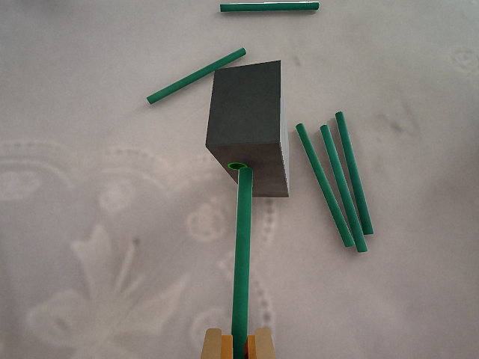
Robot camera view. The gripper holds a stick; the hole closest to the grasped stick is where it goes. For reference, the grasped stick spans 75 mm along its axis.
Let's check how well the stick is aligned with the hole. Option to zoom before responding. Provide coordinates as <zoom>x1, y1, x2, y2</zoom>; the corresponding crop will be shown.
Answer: <zoom>200, 120, 330, 250</zoom>
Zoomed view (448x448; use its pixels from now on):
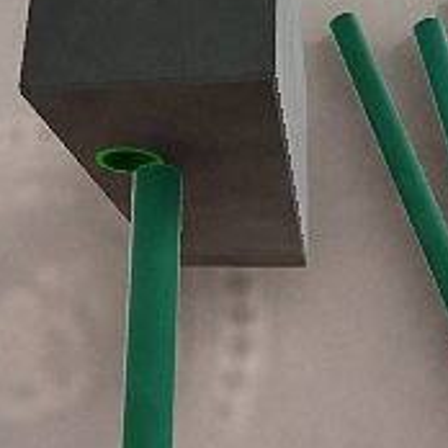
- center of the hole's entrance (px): (129, 161)

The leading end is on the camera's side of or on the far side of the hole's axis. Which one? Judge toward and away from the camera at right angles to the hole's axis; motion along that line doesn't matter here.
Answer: camera's side

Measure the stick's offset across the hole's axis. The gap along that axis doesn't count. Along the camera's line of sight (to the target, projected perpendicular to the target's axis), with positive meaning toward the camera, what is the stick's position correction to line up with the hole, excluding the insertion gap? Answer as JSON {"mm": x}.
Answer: {"mm": -3.0}

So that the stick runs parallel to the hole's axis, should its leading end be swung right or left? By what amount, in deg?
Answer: right, 1°
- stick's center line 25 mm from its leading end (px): (148, 419)

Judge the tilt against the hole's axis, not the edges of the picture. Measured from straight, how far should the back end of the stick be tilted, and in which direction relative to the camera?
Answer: 5°, toward the camera

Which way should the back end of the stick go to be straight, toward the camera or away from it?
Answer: Toward the camera, by 5°.
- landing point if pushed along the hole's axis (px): (159, 153)
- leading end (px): (158, 169)
